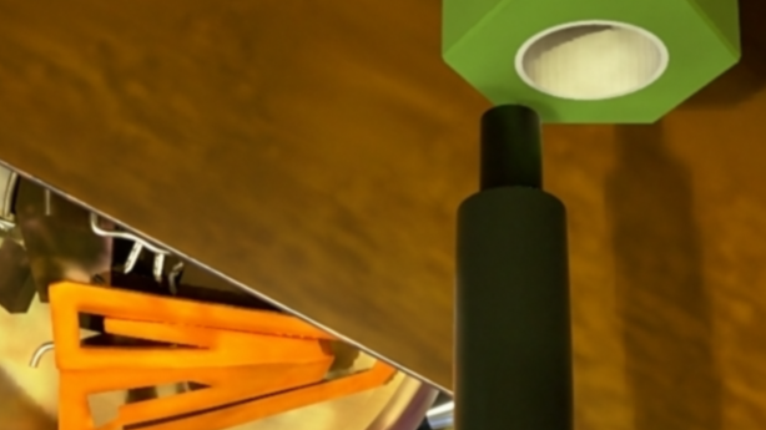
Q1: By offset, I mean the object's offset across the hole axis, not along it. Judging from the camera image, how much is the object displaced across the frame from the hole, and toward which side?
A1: 7.7 mm toward the left

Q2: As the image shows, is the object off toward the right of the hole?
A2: No

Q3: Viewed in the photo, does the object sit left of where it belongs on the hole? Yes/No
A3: Yes

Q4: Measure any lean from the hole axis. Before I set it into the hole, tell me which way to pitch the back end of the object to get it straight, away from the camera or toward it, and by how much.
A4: Away from the camera by 2°

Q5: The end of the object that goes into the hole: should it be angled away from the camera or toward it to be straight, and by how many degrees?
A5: Toward the camera, 2°

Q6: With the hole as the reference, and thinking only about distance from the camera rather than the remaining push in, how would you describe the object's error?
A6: Further from the camera than the target

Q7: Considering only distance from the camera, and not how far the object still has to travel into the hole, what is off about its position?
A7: It is too far from the camera
